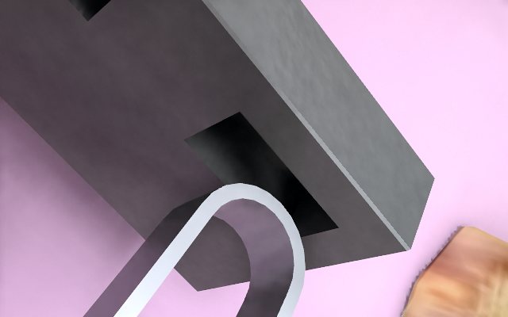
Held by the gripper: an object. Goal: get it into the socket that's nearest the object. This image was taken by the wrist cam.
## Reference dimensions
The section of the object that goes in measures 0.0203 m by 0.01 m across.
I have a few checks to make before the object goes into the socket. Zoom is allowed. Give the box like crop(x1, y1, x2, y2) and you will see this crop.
crop(130, 20, 420, 310)
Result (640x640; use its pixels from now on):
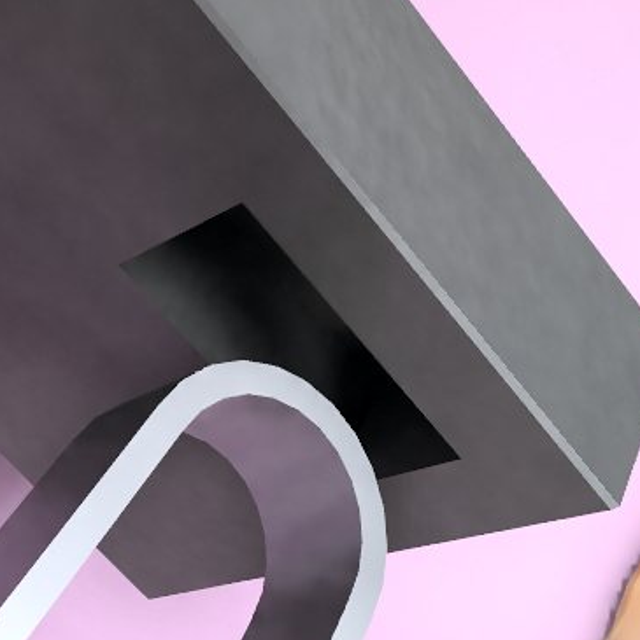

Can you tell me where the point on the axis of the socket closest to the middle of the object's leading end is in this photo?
[272, 385]

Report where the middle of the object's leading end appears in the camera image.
[286, 422]

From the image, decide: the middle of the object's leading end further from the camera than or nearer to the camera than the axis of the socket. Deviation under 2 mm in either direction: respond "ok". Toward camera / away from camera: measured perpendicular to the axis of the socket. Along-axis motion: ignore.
further

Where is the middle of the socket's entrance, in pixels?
[288, 360]

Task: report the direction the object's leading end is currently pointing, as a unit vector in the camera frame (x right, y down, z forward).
[0.43, -0.64, 0.63]

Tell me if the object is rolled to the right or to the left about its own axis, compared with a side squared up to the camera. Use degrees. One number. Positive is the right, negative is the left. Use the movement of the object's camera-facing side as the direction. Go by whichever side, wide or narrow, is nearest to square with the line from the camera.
+25.0

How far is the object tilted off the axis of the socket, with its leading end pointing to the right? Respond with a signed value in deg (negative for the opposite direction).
+0.8

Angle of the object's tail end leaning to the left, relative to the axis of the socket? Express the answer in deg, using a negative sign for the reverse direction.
+0.8

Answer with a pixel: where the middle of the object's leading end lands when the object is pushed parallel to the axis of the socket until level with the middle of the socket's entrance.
[300, 397]

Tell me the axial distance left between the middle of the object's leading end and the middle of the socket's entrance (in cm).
0.25 cm

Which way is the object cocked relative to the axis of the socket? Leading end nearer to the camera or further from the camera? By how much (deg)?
nearer, 0.6°

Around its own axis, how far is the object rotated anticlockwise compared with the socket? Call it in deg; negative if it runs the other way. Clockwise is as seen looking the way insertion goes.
+2.3
